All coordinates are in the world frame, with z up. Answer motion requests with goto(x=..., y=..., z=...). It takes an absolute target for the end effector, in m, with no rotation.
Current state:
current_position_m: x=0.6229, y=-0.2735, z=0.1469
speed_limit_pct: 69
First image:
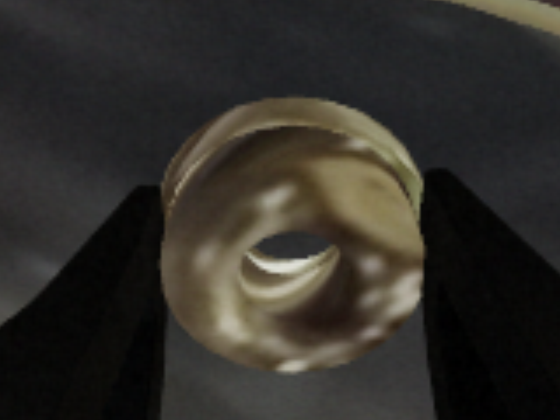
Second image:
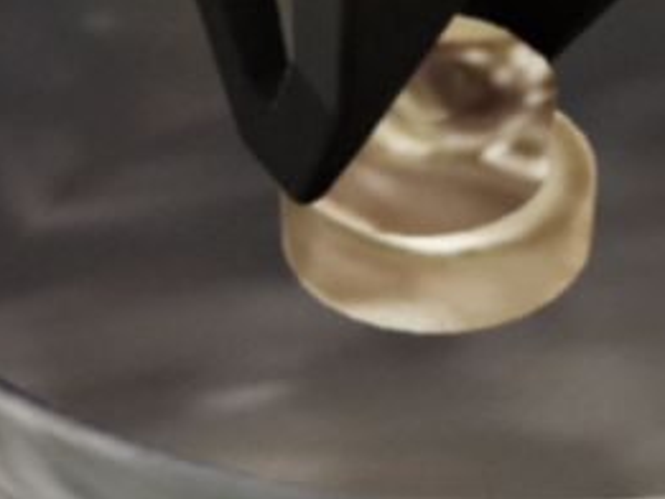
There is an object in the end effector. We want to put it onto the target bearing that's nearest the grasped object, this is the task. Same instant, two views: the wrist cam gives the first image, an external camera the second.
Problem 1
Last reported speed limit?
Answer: 69%
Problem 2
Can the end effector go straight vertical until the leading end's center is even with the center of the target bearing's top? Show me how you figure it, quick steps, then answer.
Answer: Now at x=0.6229, y=-0.2735, z=0.1469
Move by x=0.0000, y=0.0000, z=-0.0005
x: 0.6229 + 0.0000 = 0.6229
y: -0.2735 + 0.0000 = -0.2735
z: 0.1469 - 0.0005 = 0.1464
Final answer: goto(x=0.6229, y=-0.2735, z=0.1464)
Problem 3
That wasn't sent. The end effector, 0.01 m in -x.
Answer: goto(x=0.6129, y=-0.2735, z=0.1469)
